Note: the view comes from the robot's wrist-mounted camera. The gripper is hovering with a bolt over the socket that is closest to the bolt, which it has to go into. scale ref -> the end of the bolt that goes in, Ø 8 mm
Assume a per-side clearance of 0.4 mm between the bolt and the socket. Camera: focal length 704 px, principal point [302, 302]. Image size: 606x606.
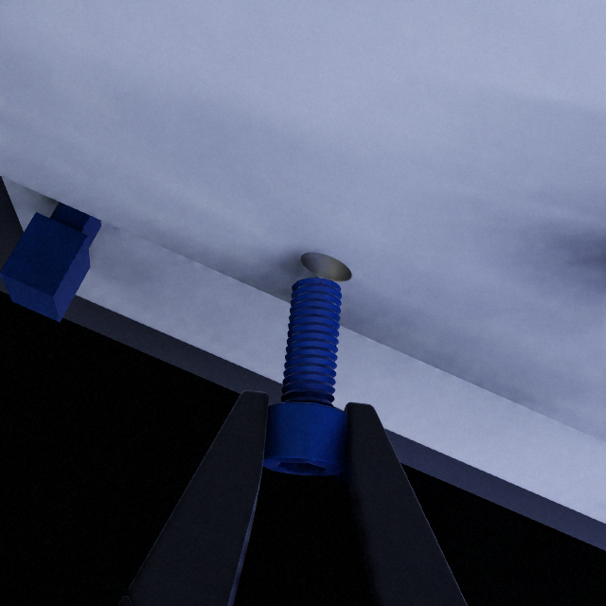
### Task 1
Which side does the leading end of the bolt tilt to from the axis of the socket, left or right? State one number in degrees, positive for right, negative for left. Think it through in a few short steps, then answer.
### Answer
Leading end at [317, 288]
20 mm back along its center line: [306, 410]
If it were straight, that would be at [271, 402]
The difference has a component of 35.9 px right
At about 6.71 px/mm, that's 35.9 / 6.71 = 5.4 mm
Its rear end leans asin(5.4 / 20) = 16° that way, so its leading end points left
Answer: -16
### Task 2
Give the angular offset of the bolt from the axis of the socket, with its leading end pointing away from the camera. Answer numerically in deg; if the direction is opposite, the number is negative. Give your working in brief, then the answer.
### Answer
If it were straight, the bolt would be seen about 67° from end-on
It's seen about 65° from end-on
Its rear end leans 67 - 65 = 2° towards the camera, so its leading end points away from the camera
Answer: 2
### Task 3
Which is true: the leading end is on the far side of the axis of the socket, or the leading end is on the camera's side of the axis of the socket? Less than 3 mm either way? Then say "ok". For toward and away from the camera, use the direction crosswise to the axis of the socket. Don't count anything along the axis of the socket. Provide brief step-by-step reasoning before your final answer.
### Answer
Leading end at [317, 288], socket at [325, 267]
Gap along the axis ≈ 6.0 mm
Pushed straight in, it lands at [330, 256]
Its miss has a component of 11.7 px towards the camera
Scale that way ≈ 2.57 px/mm
Offset = 11.7 / 2.57 = 4.6 mm
Answer: camera's side
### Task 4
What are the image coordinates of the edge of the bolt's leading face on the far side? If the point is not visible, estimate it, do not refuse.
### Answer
[313, 298]
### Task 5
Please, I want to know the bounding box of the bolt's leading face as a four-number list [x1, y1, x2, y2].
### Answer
[292, 277, 342, 298]
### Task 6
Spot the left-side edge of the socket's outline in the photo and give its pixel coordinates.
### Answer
[300, 257]
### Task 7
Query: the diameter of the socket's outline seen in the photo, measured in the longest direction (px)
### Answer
53
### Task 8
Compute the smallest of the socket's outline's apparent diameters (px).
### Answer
22
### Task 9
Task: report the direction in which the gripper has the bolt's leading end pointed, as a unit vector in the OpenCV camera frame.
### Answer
[0.09, -0.91, 0.39]
